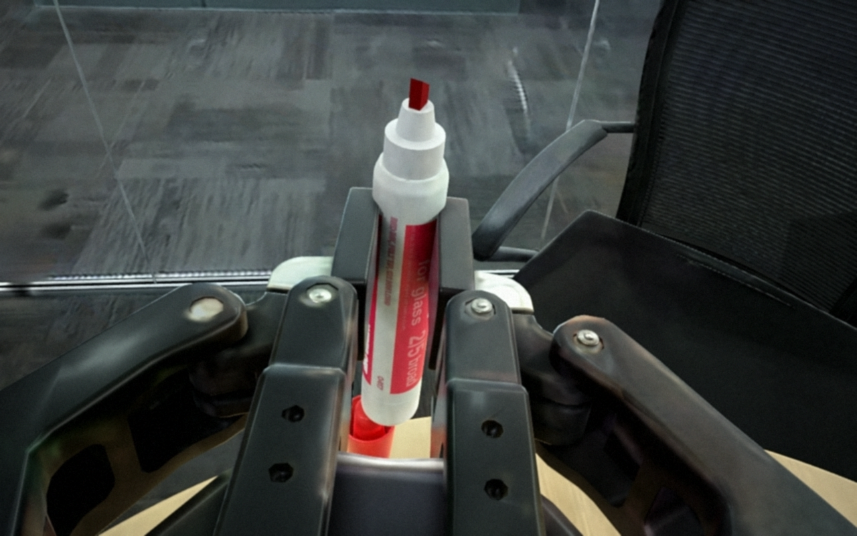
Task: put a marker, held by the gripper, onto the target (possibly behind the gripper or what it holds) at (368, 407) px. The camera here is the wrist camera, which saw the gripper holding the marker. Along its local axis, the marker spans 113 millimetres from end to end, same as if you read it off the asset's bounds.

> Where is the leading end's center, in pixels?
[389, 402]
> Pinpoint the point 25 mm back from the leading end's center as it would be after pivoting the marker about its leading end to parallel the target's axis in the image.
[389, 352]
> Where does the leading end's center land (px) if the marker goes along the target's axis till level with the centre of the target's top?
[389, 413]
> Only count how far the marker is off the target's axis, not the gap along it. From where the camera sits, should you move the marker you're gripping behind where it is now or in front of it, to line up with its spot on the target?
Behind
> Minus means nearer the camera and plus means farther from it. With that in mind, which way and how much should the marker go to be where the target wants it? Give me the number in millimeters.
+2.3 mm
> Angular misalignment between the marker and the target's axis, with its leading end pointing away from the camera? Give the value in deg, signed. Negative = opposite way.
1
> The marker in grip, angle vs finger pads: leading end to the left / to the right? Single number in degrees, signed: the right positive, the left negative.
0
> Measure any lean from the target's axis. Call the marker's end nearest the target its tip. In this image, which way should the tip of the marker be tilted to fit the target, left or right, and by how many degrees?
Right, 3 degrees
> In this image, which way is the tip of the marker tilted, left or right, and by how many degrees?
Left, 3 degrees
